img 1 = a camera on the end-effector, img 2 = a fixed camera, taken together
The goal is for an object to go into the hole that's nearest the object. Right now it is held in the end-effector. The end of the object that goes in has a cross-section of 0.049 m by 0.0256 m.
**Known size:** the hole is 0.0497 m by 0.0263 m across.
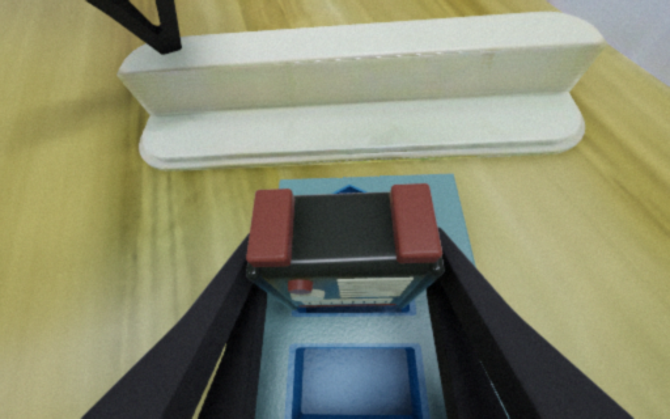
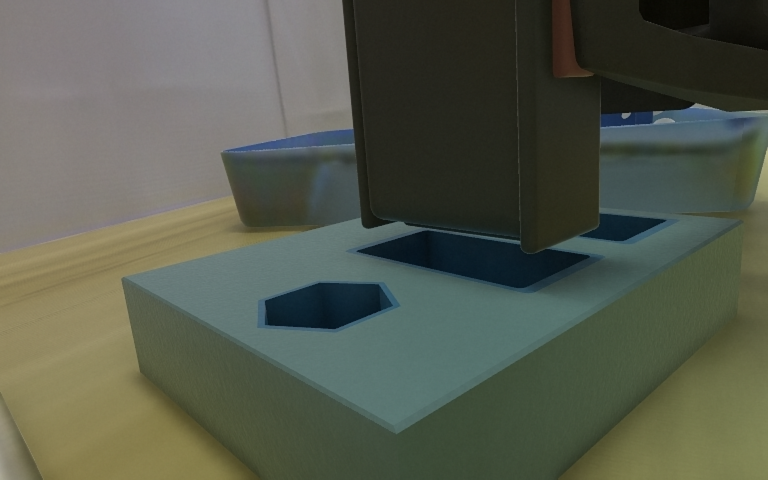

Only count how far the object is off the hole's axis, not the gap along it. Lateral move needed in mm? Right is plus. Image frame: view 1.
2.6 mm
